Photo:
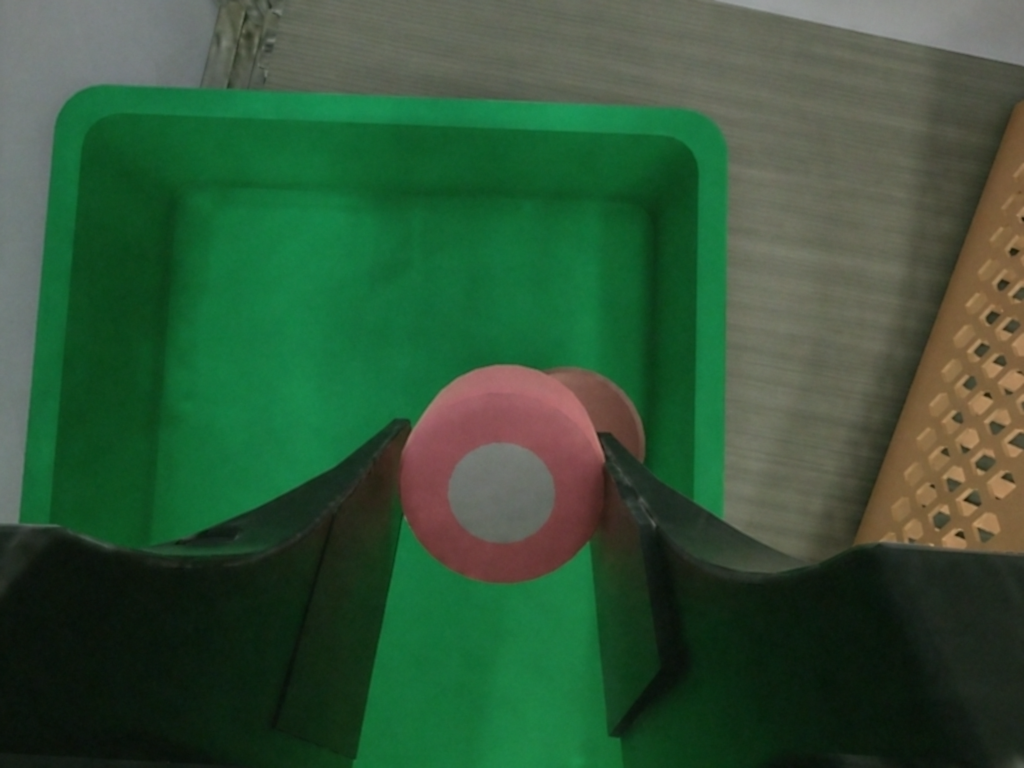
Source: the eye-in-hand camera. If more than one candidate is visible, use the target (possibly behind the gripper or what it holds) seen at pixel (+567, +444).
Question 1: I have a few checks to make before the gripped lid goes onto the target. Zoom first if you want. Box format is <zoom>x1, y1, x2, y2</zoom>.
<zoom>290, 170, 710, 590</zoom>
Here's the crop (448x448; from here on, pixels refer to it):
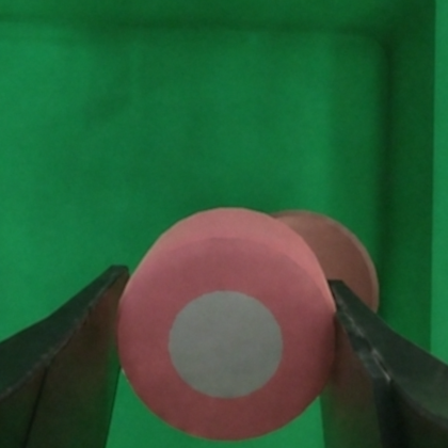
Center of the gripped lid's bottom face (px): x=230, y=302
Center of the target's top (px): x=295, y=293
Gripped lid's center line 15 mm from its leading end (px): x=227, y=326
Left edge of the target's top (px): x=211, y=293
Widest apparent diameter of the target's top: 169 px
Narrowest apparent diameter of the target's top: 165 px
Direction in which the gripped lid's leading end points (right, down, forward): [0.03, -0.21, 0.98]
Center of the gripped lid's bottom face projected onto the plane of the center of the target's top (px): x=230, y=300
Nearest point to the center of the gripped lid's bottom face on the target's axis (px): x=300, y=294
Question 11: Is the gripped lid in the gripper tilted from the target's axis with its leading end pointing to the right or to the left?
Right
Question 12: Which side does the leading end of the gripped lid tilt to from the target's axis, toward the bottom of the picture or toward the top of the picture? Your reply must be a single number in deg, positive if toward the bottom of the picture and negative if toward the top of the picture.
-16
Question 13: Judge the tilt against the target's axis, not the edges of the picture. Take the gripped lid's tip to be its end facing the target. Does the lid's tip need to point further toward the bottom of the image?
Yes
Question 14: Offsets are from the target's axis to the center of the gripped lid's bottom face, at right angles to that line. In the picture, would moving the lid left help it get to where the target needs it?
No
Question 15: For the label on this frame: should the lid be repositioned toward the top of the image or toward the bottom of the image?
Top
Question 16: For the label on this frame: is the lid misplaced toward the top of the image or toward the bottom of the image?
Bottom
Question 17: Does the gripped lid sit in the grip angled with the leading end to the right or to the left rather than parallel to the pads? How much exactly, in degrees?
0 deg
